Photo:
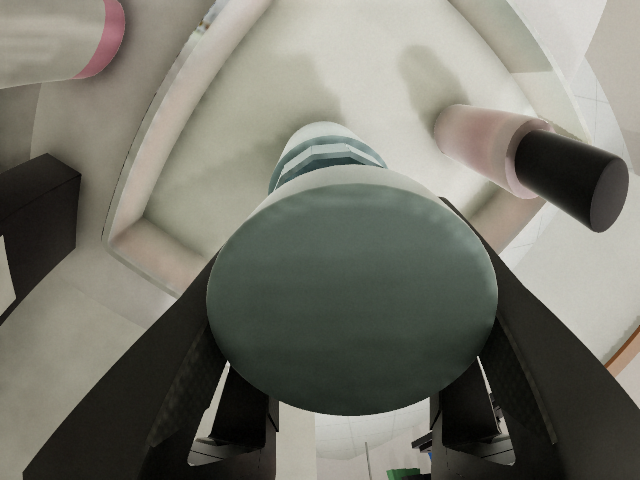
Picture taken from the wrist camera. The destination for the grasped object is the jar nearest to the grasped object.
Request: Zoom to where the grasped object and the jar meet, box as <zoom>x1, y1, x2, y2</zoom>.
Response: <zoom>190, 90, 510, 410</zoom>
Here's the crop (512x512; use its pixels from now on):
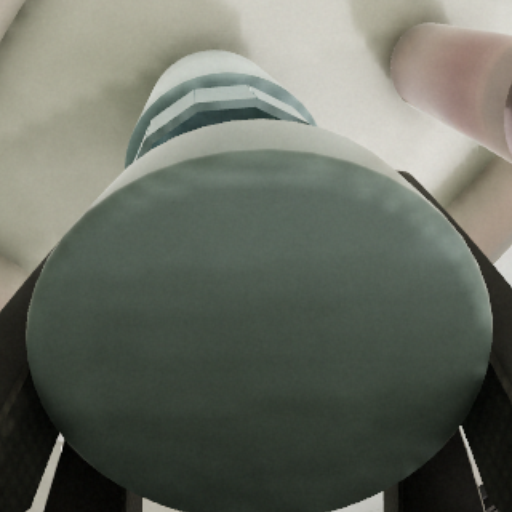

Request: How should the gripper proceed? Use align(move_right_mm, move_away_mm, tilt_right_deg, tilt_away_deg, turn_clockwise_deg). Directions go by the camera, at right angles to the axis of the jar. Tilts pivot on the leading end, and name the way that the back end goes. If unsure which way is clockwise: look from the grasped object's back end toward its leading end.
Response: align(-0.5, -0.3, 6, 6, 0)

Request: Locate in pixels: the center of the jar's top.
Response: [233, 205]

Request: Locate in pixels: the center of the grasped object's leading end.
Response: [258, 305]

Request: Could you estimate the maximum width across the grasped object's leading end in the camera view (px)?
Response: 356

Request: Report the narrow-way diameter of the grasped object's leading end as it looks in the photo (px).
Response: 310

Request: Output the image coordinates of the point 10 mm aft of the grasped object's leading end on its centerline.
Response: [259, 361]

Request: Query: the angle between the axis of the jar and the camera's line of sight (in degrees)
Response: 25

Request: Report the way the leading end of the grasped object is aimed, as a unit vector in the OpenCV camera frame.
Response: [0.08, -0.41, 0.91]

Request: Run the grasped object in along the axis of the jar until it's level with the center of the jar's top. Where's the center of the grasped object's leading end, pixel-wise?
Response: [236, 206]

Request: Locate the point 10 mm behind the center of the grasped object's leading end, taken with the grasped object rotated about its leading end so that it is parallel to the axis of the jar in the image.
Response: [271, 367]

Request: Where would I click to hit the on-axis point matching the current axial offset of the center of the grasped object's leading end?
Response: [253, 304]
